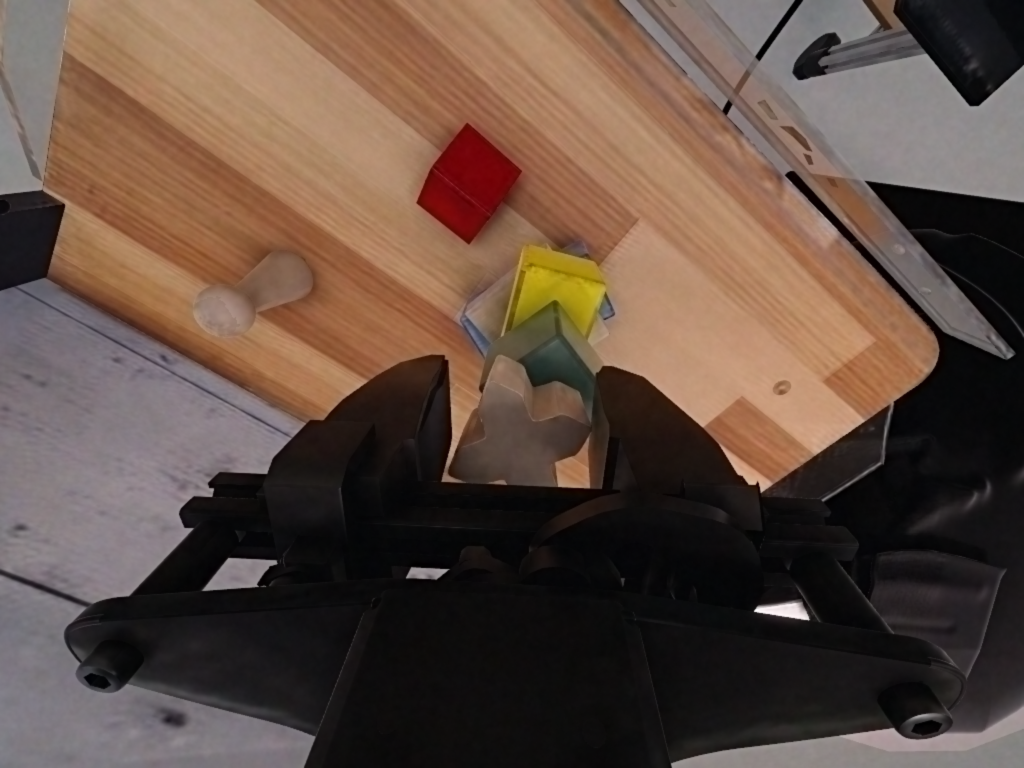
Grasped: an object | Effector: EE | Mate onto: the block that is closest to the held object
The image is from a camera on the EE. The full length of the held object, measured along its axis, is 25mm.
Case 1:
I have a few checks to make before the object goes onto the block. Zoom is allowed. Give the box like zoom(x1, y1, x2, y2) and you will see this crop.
zoom(340, 240, 700, 600)
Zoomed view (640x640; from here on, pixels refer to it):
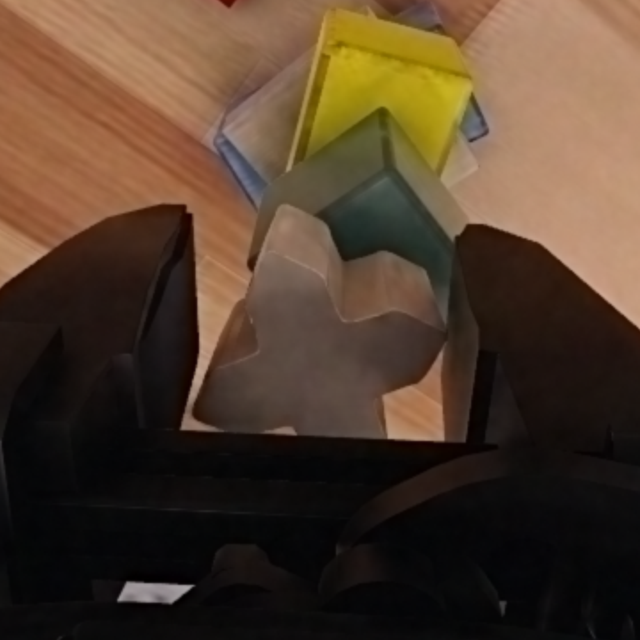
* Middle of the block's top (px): (370, 285)
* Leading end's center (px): (321, 305)
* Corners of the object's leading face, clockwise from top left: (281, 200), (430, 268), (359, 402), (217, 340)
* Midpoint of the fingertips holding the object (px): (321, 283)
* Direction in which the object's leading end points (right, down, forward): [0.04, -0.29, 0.96]
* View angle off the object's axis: 20°
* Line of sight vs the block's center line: 32°
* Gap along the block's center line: 6.2 mm
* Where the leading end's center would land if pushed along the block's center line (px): (322, 283)
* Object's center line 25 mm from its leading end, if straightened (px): (317, 415)
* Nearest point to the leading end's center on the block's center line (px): (371, 306)
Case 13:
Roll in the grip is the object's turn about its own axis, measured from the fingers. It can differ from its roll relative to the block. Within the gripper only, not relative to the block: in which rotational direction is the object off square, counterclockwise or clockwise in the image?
Clockwise
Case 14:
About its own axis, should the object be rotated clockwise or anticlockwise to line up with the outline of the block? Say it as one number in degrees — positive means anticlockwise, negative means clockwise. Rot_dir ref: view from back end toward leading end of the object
-28
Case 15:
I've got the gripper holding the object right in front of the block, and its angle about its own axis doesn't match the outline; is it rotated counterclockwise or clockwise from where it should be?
It's rotated 28° counterclockwise from where it should be.
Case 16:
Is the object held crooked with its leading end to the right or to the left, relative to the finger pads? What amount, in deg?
0°
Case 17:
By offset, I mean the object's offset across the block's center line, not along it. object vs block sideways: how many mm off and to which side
7.6 mm, left
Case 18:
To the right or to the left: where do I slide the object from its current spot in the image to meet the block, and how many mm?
To the right, 7.6 mm
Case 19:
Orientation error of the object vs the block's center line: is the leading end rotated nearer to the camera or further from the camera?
Further
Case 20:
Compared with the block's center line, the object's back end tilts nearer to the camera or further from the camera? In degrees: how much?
Nearer, 13°
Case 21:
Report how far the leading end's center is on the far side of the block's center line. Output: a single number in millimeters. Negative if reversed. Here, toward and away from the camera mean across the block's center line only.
-0.3
